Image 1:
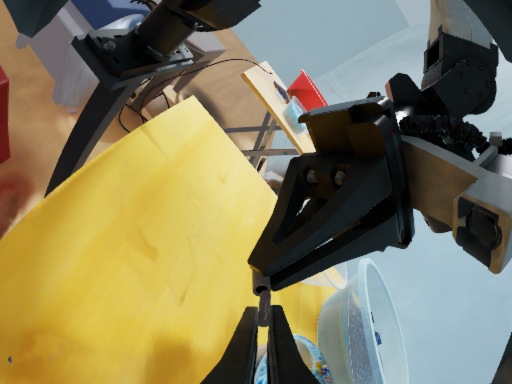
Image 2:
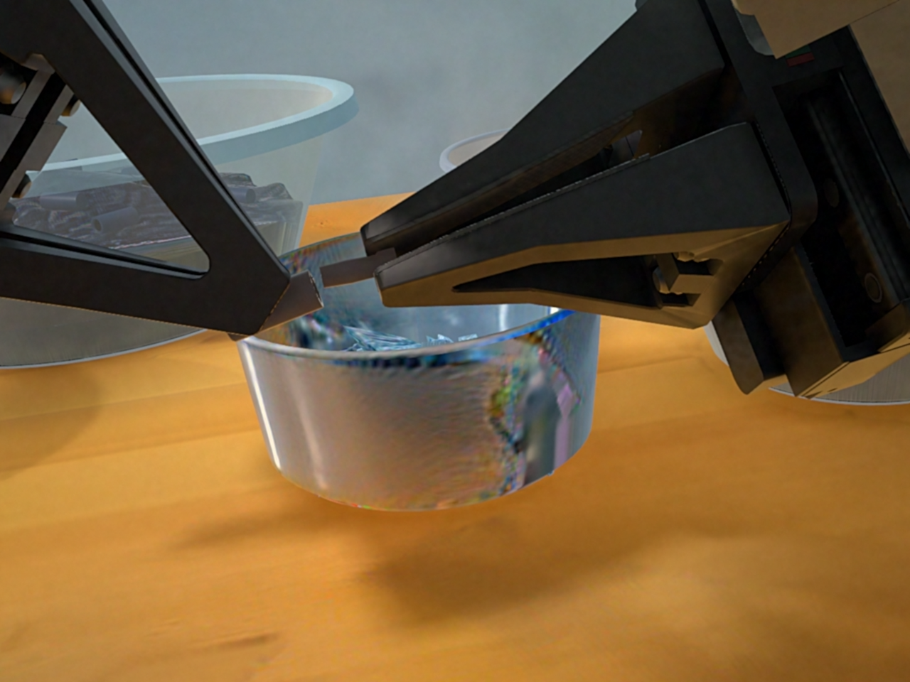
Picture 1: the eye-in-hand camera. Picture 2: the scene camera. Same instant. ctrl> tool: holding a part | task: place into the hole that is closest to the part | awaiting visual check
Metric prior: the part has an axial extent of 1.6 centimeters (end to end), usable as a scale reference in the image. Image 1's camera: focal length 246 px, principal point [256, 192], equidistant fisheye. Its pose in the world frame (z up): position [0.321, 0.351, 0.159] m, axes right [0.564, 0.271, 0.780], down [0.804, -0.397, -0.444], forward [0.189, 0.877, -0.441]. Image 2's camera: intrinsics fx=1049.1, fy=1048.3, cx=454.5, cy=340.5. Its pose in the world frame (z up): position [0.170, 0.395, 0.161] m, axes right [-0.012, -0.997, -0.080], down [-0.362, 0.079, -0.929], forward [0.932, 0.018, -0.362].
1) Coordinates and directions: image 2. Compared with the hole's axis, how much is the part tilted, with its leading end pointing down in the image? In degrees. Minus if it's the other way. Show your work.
Leading end at [321, 277]
10 mm back along its center line: [368, 267]
If it were straight, that would be at [366, 260]
The difference has a component of 7.2 px down in the image
At about 4.8 px/mm, that's 7.2 / 4.8 = 1.5 mm
Its tail end leans asin(1.5 / 10) = 9° that way, so its leading end points up in the image
Answer: -9
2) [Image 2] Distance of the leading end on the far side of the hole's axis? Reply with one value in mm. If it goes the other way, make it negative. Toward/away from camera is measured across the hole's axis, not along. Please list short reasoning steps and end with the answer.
Image 2: leading end at [321, 277], hole at [315, 288]
Image 1: leading end at [265, 293], hole at [261, 290]
Let g be the gap along the axis, d the offset away from image 2's camera, and s the offset downward in image 2
s ≈ -1.7 mm
In image 2 it looks 2.0 mm out along the axis: 1.0 g + 0.1 d = 2.0
In image 1 it looks 1.4 mm out along the axis: 0.7 g + 0.68 d + 0.21 s = 1.4
Solving: g = 1.9 mm, d = 0.6 mm
Answer: 0.6
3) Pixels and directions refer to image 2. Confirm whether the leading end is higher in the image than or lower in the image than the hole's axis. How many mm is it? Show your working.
Leading end at [321, 277], hole at [315, 288]
Gap along the axis ≈ 1.9 mm
Pushed straight in, it lands at [312, 280]
Its miss has a component of 8.0 px up in the image
Scale that way ≈ 4.82 px/mm
Offset = 8.0 / 4.82 = 1.7 mm
Answer: 1.7 mm higher
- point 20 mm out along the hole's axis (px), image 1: [263, 324]
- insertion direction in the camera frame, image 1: [-0.01, -0.37, 0.93]
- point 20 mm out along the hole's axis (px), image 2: [405, 254]
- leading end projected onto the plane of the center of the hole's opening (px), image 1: [265, 290]
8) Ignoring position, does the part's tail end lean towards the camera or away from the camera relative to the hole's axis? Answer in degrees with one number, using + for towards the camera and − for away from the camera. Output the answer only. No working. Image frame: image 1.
-8
